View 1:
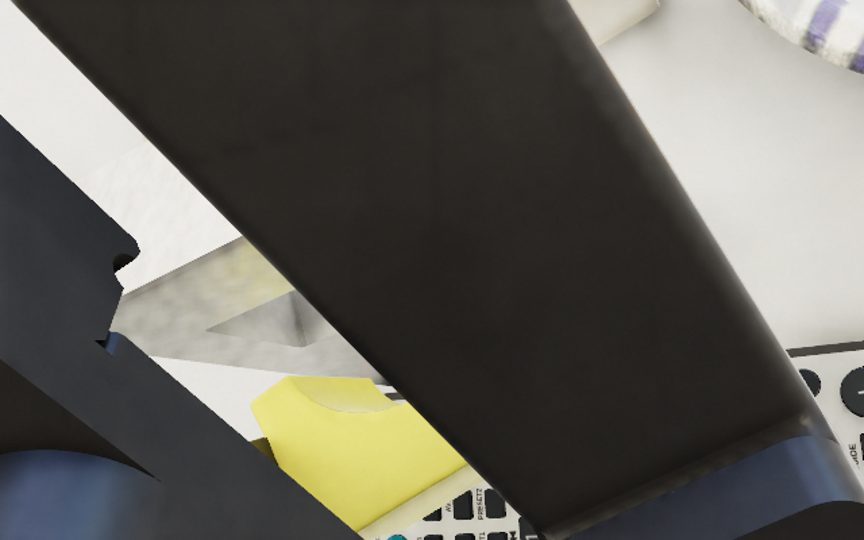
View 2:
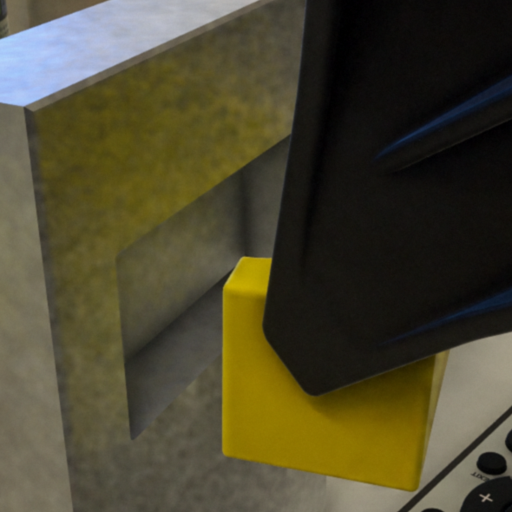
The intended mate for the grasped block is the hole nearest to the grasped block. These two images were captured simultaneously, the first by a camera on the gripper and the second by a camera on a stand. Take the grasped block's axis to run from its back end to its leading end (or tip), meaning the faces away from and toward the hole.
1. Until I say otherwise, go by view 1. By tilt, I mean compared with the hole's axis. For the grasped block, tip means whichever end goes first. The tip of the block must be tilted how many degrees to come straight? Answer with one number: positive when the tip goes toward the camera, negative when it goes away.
+2°
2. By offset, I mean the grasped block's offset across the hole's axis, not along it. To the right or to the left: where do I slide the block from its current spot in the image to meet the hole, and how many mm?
To the left, 2.3 mm
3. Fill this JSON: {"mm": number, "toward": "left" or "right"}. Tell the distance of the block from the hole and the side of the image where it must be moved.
{"mm": 2.3, "toward": "left"}
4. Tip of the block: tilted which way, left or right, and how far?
11° to the left
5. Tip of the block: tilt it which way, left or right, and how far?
11° to the right
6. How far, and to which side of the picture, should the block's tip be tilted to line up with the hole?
11° to the right
